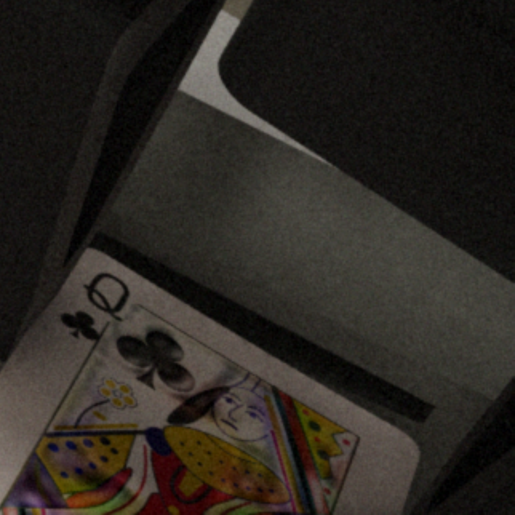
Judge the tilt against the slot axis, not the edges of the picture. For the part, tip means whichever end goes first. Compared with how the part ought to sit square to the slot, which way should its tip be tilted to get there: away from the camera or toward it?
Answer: Toward it
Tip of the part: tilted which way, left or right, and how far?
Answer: 7.9° to the right
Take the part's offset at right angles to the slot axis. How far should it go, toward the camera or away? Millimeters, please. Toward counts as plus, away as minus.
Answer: -5 mm
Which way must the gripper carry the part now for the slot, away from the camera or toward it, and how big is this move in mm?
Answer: Away from the camera, 5 mm.
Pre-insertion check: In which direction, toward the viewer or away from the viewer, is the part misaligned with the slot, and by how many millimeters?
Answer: Toward the viewer, 5 mm
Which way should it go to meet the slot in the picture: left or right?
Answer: Left
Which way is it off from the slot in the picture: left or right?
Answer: Right
